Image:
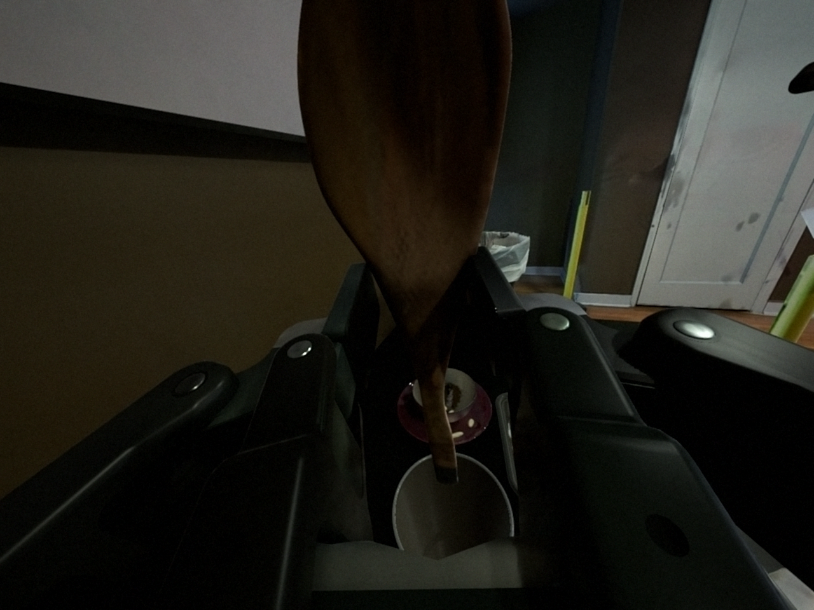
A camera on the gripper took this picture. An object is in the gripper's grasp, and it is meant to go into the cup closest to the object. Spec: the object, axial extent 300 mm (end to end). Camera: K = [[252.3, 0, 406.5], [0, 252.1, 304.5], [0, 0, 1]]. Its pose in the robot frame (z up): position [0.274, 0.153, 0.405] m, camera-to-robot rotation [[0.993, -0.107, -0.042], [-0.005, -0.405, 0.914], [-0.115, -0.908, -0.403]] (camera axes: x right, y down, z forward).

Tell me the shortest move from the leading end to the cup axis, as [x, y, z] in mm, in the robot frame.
[-1.8, -19.0, 0.0]
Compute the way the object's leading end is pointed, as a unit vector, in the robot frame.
[0.03, 0.27, -0.96]
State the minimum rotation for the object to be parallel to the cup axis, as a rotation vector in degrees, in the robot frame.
[-16, 2, 0]
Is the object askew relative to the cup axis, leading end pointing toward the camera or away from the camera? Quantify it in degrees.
away, 16°
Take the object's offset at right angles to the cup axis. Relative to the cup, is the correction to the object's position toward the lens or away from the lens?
Toward the lens
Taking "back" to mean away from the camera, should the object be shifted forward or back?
forward
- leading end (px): (448, 482)
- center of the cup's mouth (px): (450, 506)
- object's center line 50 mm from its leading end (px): (446, 461)
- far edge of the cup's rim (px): (446, 453)
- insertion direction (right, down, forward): [0.12, 0.91, 0.40]
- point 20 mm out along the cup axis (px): (449, 492)
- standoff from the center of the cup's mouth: 1 mm
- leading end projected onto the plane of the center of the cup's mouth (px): (448, 482)
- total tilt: 16°
